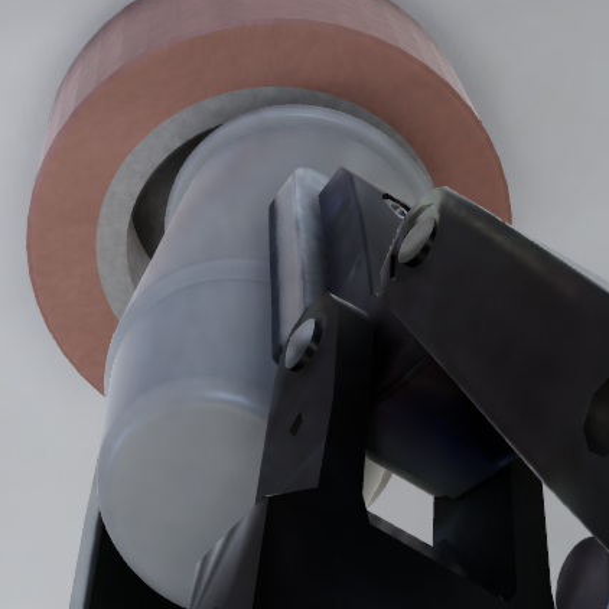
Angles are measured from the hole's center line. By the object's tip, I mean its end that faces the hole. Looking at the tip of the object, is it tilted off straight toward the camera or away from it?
Away
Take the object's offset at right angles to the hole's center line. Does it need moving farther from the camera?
Yes.
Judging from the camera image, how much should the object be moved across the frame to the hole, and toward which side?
6.0 mm toward the left
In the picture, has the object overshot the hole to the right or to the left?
It has overshot to the right.
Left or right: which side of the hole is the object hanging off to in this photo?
right
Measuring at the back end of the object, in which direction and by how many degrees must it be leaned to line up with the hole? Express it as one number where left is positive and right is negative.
-13°
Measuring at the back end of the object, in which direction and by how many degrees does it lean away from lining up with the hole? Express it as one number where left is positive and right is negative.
+13°
